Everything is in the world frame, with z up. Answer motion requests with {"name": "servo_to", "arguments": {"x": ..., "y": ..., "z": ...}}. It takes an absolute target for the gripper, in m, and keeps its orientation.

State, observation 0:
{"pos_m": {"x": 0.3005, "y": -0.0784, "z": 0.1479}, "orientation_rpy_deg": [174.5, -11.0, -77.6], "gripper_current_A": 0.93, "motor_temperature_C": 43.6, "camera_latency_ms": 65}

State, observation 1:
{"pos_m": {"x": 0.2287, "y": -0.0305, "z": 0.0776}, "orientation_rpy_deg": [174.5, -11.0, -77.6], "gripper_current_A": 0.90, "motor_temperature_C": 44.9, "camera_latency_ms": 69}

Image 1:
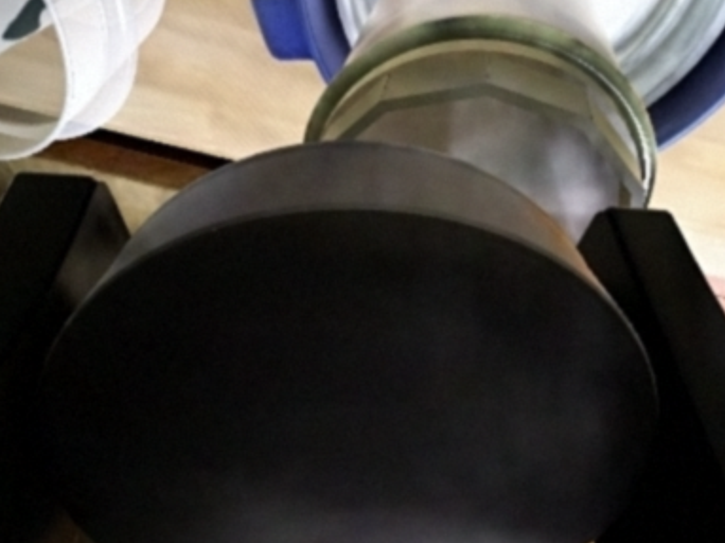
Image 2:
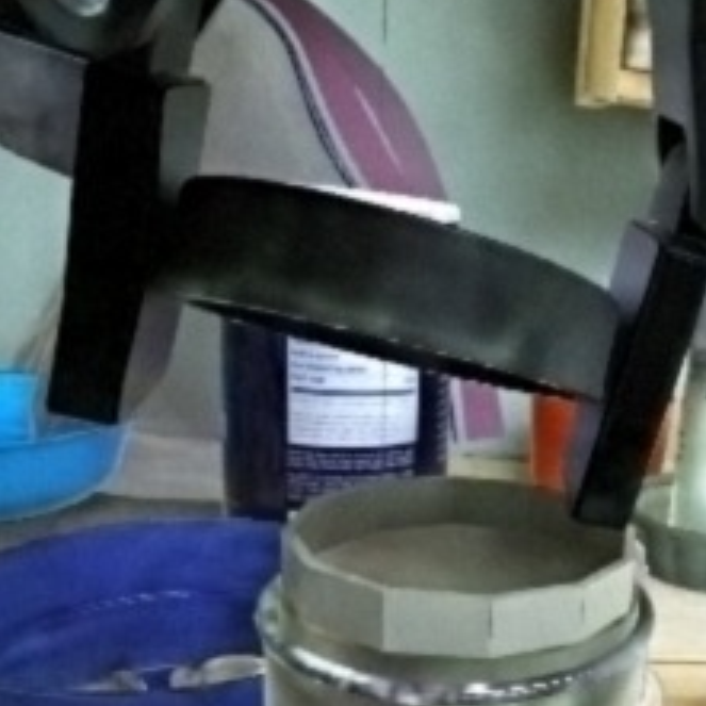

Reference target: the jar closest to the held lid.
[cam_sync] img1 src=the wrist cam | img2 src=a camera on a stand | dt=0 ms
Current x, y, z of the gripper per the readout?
{"x": 0.2287, "y": -0.0305, "z": 0.0776}
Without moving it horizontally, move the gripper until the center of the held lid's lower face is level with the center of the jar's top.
{"name": "servo_to", "arguments": {"x": 0.2287, "y": -0.0305, "z": 0.0554}}
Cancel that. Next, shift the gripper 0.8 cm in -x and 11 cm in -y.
{"name": "servo_to", "arguments": {"x": 0.2207, "y": -0.1405, "z": 0.0776}}
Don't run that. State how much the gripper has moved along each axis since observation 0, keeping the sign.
{"x": -0.0718, "y": 0.0479, "z": -0.0703}
